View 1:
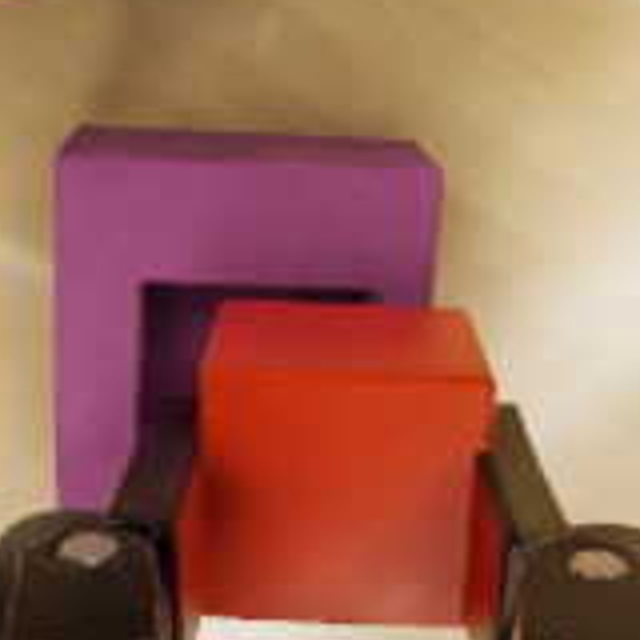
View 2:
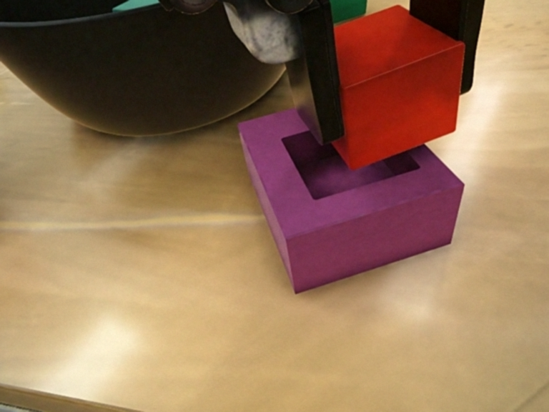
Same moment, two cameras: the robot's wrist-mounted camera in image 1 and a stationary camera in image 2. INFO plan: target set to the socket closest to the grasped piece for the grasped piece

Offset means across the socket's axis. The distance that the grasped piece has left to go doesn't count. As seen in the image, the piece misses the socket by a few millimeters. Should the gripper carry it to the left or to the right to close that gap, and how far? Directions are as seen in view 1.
To the left, 11 mm
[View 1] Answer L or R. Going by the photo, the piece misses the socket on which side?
R
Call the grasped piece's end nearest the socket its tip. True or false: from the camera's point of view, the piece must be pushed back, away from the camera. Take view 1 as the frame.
False
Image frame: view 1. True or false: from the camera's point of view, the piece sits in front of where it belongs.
False
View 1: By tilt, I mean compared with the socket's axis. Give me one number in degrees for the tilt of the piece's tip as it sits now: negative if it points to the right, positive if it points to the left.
-5°
